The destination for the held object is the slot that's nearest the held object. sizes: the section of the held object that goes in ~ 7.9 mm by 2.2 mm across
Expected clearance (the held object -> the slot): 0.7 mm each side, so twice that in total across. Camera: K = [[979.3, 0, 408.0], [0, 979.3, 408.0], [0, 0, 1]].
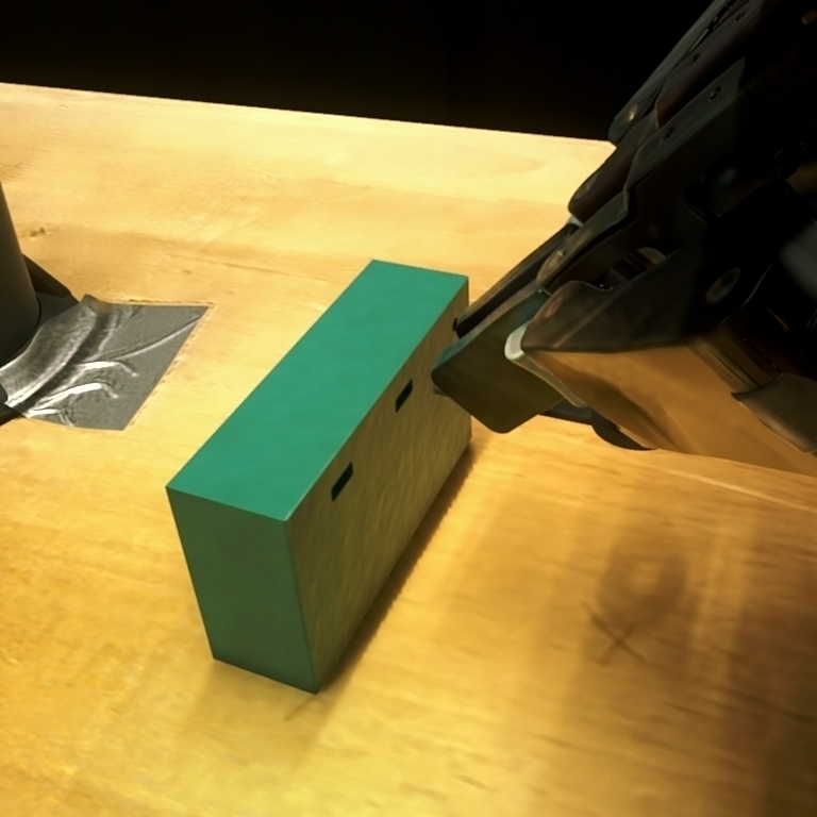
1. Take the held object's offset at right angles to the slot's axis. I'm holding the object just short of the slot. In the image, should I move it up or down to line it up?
down
